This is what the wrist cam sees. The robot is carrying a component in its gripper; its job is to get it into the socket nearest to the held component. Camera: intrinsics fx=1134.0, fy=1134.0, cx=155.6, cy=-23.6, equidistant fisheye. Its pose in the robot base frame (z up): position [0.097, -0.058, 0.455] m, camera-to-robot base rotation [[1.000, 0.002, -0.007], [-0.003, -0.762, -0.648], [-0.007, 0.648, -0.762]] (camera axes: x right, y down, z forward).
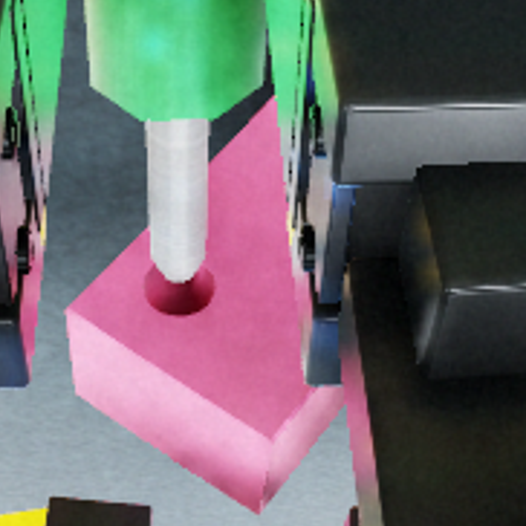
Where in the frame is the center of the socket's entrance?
(179, 286)
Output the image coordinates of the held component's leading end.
(178, 270)
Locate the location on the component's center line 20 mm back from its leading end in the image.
(177, 162)
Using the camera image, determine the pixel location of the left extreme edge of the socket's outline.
(142, 285)
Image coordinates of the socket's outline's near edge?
(178, 316)
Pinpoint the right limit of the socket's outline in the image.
(215, 287)
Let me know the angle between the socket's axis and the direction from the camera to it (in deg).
34.0
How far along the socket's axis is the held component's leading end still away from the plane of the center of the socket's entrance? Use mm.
17 mm
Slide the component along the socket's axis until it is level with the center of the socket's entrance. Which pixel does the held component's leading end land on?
(177, 338)
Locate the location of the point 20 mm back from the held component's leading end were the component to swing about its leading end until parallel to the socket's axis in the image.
(180, 171)
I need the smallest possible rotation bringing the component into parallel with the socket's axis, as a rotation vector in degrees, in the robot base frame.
[4, 0, -1]
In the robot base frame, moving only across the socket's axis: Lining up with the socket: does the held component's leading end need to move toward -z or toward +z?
-z
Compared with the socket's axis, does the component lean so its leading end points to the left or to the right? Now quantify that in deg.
1.0° right
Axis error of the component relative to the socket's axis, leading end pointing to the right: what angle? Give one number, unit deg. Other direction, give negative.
1.0
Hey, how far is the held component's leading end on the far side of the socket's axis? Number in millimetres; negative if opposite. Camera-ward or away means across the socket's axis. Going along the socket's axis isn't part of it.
-9
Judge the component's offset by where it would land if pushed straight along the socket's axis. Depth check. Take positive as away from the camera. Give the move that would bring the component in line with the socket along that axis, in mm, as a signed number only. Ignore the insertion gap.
+9
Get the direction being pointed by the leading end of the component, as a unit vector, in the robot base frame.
[0.02, -1.00, 0.07]
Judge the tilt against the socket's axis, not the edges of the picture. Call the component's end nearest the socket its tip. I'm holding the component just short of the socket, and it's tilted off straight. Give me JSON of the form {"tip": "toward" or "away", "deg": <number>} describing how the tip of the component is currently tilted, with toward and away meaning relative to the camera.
{"tip": "toward", "deg": 4.1}
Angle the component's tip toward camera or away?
away
